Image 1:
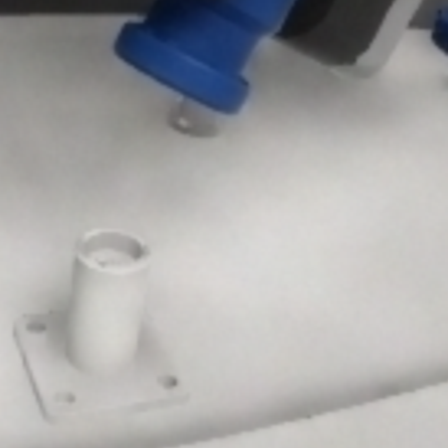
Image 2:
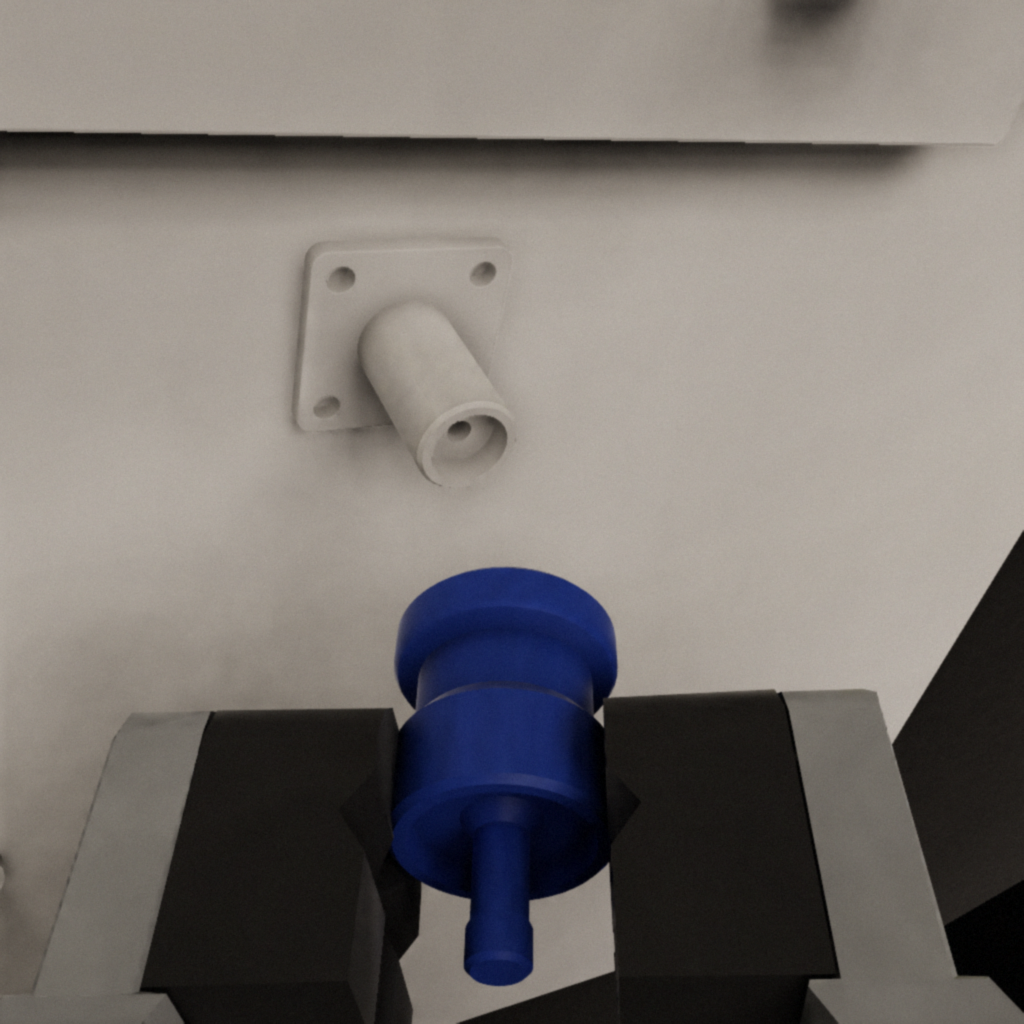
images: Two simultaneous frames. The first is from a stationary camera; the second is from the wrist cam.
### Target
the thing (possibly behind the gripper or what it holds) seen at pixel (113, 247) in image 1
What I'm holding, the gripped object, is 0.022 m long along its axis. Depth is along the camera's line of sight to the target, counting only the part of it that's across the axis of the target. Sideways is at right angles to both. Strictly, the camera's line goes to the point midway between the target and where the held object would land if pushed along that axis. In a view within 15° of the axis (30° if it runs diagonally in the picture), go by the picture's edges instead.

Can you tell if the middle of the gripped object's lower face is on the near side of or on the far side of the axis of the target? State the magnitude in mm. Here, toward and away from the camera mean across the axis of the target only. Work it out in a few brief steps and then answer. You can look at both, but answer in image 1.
Image 1: leading end at (174, 83), target at (113, 247)
Image 2: leading end at (506, 638), target at (469, 448)
Let g be the gap along the axis, d the offset away from image 1's camera, and s the offset to the right in image 1
s ≈ 3.7 mm
In image 1 it looks 16.9 mm out along the axis: 0.84 g + 0.55 d - 0.01 s = 16.9
In image 2 it looks -4.4 mm across the axis (right is positive): -0.86 d - 0.52 s = -4.4
Solving: g = 18.3 mm, d = 2.9 mm
Final answer: 2.9 mm to the far side
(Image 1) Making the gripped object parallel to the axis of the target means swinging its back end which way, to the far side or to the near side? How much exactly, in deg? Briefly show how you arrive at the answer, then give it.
If it were straight, the gripped object would be seen about 70° from end-on
It's seen about 85° from end-on
Its back end leans 85 - 70 = 15° to the far side, so its leading end points to the near side
Final answer: 15 deg to the near side
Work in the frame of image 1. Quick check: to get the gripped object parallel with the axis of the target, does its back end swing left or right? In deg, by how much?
20 deg left
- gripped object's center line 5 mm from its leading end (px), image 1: (197, 38)
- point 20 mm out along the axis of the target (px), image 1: (136, 71)
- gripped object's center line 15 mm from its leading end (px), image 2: (501, 842)
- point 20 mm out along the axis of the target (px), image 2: (583, 633)
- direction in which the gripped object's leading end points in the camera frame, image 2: [0.02, -0.68, 0.73]
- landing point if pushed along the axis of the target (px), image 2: (411, 466)
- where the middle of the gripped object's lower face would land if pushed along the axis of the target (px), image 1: (150, 238)
